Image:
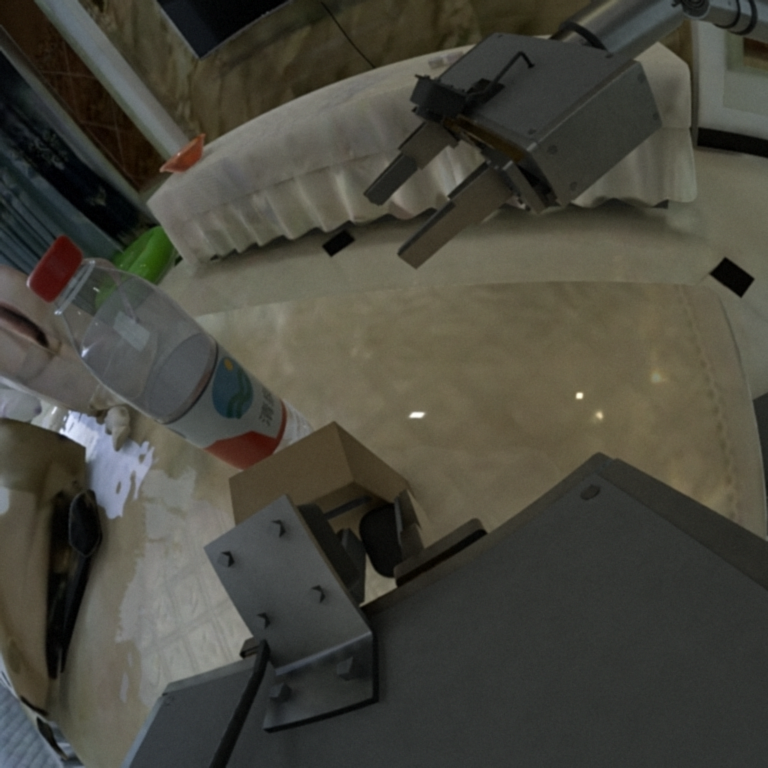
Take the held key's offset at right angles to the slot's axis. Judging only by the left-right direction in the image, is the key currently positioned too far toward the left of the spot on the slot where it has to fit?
No

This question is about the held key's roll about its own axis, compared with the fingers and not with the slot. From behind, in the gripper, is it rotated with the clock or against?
with

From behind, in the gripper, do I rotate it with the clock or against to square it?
against

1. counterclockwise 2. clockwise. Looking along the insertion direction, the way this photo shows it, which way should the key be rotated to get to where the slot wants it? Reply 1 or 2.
1

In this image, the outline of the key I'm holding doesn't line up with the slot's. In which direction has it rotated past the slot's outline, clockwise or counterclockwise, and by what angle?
Clockwise, 11°.

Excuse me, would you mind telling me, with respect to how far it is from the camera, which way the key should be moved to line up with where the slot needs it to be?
Nearer the camera

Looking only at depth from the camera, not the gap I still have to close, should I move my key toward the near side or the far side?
Toward the near side.

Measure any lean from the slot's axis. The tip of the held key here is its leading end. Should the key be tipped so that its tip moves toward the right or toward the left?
Its tip should move toward the right.
